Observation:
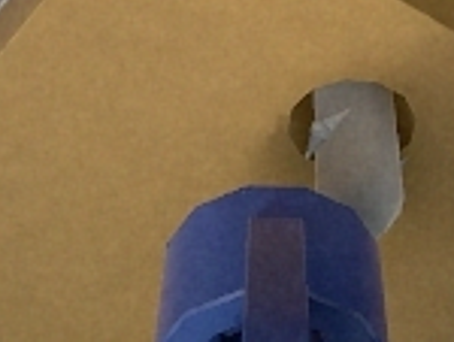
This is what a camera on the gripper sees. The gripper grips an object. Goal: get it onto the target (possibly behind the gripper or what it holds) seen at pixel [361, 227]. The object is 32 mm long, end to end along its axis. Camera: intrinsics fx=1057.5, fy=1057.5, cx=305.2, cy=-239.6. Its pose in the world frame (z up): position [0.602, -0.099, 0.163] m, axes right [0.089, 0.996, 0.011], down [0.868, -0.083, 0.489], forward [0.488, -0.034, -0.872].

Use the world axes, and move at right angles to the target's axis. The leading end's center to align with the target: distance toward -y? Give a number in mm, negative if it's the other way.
-9.1
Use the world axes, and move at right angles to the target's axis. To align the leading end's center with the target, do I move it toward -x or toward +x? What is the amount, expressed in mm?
+x, 0.6 mm
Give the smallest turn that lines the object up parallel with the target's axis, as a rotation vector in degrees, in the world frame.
[1, 5, 0]
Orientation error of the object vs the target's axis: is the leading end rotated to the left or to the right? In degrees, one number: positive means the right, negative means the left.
-0.5
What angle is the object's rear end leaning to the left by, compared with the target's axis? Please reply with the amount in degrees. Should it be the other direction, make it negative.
-0.5
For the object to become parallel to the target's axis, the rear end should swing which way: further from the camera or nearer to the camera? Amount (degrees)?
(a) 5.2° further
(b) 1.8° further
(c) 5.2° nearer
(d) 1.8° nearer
a
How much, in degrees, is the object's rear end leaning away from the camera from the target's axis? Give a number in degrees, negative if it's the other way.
-5.2
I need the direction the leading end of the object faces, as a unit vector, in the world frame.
[0.09, -0.01, -1.00]
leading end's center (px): (272, 260)
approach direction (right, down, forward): [-0.01, -0.49, 0.87]
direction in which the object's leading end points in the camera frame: [-0.02, -0.41, 0.91]
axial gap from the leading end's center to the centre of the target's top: 3.6 mm
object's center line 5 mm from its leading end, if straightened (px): (271, 307)
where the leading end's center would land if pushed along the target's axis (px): (273, 229)
